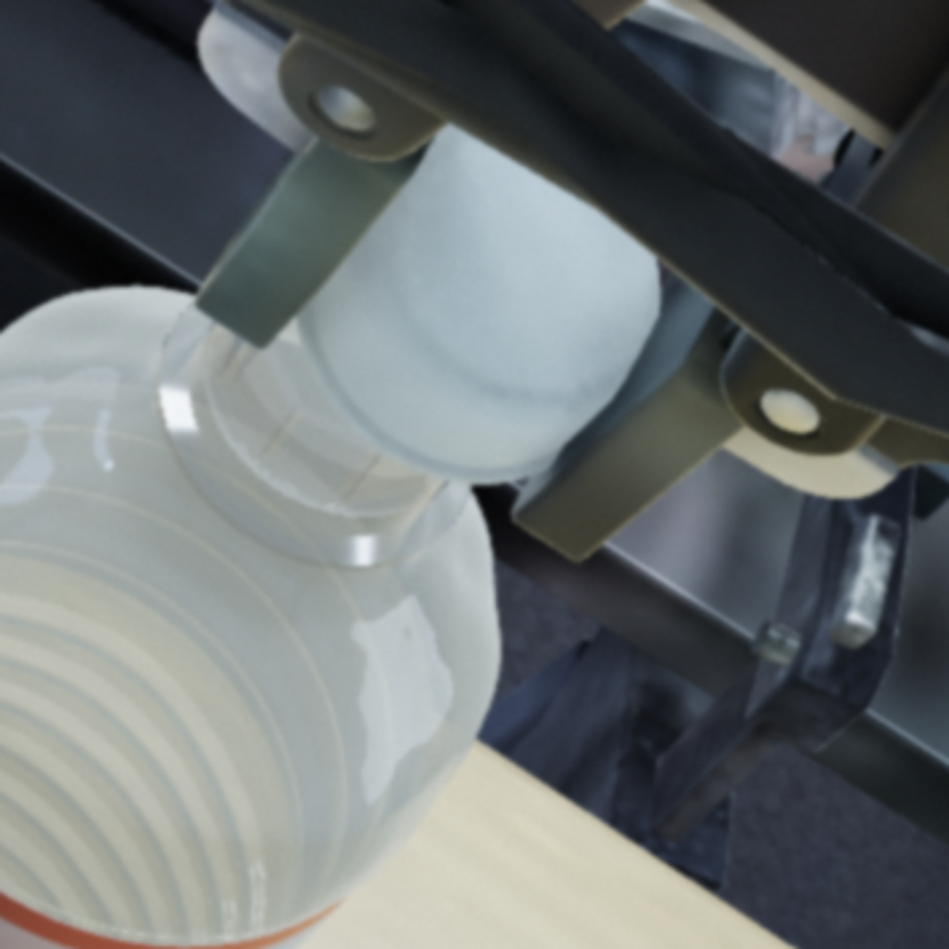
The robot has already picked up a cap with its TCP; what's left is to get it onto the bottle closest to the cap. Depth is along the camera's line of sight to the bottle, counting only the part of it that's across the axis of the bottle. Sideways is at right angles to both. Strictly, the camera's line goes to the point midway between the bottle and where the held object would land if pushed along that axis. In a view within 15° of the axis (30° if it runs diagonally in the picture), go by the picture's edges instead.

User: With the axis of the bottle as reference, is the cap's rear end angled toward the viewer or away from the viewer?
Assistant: Toward
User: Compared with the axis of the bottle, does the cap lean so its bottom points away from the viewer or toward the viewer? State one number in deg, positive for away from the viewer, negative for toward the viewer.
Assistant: 11
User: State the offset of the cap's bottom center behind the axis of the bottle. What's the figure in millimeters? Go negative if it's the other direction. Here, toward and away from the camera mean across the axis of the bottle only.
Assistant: -6
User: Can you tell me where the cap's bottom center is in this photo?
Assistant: (459,320)
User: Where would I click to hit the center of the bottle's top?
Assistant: (369,349)
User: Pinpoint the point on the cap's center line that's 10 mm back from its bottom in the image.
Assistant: (503,275)
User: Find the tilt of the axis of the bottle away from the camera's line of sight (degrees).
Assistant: 40
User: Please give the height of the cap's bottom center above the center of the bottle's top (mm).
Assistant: 17
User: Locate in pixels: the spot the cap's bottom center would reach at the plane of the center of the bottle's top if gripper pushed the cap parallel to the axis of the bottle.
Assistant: (379,422)
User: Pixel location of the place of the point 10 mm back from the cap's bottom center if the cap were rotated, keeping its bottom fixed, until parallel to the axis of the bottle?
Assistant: (509,255)
